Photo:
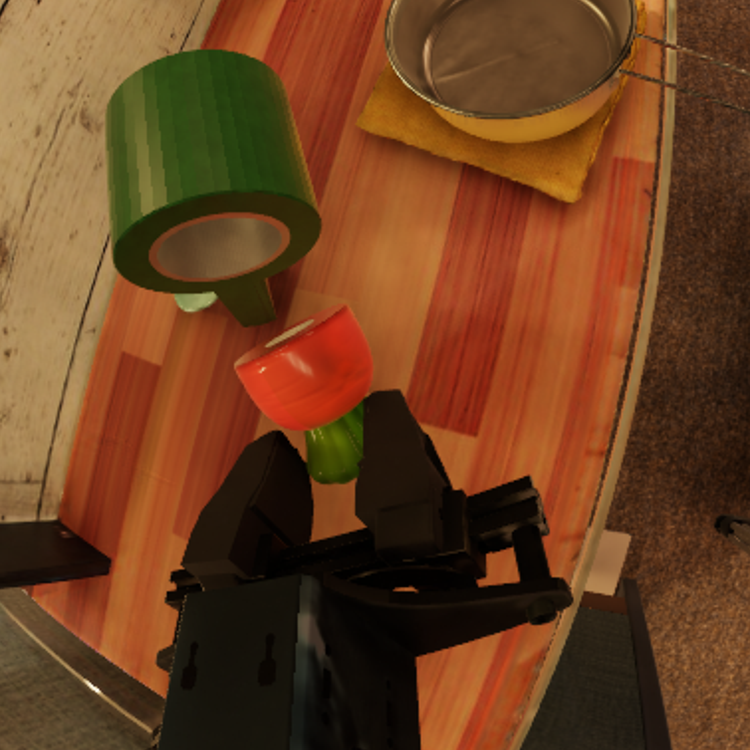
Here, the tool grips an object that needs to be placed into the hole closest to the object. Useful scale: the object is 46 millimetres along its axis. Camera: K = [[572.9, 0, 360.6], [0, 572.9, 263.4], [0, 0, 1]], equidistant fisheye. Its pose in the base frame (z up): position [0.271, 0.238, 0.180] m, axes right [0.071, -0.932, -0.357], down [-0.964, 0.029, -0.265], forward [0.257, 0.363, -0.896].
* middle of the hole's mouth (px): (218, 250)
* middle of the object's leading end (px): (288, 333)
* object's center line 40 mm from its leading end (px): (355, 452)
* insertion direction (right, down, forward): [-0.26, -0.89, 0.37]
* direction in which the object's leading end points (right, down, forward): [-0.47, -0.88, -0.05]
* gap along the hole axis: 30 mm
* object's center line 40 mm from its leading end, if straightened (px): (323, 473)
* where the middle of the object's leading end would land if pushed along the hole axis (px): (266, 241)
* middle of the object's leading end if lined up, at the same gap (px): (237, 344)
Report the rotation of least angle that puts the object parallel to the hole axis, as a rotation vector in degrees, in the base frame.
[-10, 25, -5]
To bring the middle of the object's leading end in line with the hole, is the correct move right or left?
left
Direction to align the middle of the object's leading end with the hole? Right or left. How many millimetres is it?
left, 15 mm
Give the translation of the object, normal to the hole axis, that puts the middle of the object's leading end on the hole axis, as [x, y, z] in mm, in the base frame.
[-4.5, 11.9, 7.1]
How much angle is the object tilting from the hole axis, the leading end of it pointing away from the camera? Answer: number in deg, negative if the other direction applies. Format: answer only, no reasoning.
-22
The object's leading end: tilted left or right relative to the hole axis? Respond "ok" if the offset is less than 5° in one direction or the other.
left
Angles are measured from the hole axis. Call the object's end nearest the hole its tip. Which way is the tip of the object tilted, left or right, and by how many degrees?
Left, 16 degrees
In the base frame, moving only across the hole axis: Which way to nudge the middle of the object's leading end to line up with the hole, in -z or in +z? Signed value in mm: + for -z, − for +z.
-7
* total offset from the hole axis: 15 mm
